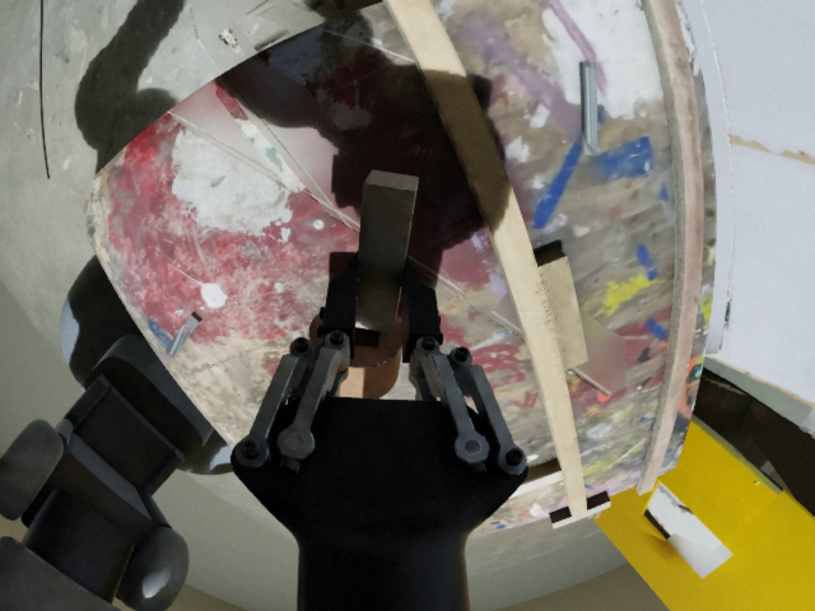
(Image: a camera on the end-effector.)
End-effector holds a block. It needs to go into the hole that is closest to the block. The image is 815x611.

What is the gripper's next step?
Roll the block 6° counterclockwise, as seen from its back end. Shift the block 11.0 mm left. Then slide it straight in.
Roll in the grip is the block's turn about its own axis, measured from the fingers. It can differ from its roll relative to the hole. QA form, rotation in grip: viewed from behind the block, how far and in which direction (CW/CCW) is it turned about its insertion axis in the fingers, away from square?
9° CW
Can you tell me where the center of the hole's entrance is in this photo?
[356, 330]
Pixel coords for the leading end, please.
[376, 319]
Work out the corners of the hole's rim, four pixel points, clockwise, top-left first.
[337, 315], [380, 319], [378, 347], [331, 343]
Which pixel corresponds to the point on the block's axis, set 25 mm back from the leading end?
[380, 284]
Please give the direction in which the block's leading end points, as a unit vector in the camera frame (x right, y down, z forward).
[-0.13, 0.76, 0.64]
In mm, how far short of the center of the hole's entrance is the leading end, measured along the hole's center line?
11.7 mm
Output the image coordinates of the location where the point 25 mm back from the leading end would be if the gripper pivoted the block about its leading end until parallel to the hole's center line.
[379, 284]
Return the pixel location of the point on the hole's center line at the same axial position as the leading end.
[357, 316]
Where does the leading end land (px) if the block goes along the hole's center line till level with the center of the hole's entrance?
[375, 333]
